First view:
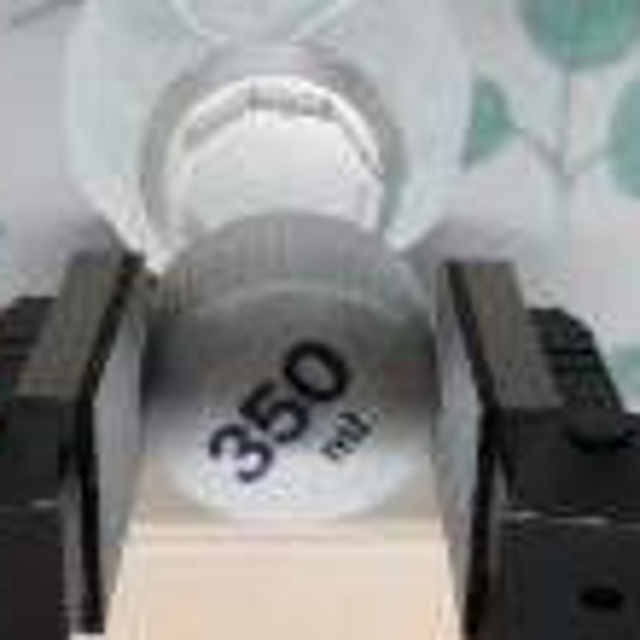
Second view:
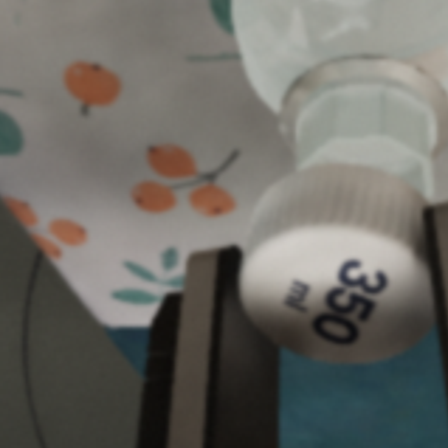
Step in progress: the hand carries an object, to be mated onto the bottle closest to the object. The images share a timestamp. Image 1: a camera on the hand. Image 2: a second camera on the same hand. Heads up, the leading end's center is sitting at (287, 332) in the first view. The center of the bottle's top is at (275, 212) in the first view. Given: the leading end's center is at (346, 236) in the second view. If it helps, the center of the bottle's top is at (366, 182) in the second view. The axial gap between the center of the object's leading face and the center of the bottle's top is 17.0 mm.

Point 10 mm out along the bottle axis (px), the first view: (277, 244)
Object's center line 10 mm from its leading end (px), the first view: (290, 389)
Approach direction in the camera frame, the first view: [-0.03, -0.32, 0.95]
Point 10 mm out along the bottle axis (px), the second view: (365, 227)
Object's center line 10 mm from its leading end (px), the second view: (341, 281)
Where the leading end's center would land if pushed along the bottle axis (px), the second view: (348, 156)
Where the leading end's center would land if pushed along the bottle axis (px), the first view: (282, 271)

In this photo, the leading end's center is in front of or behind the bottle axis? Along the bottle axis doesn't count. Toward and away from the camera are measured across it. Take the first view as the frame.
Behind

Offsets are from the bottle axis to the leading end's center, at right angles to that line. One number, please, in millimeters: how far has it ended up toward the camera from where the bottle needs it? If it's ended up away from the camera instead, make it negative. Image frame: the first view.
-7.2 mm

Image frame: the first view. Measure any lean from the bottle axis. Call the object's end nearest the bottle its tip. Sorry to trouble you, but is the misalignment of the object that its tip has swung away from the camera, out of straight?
No
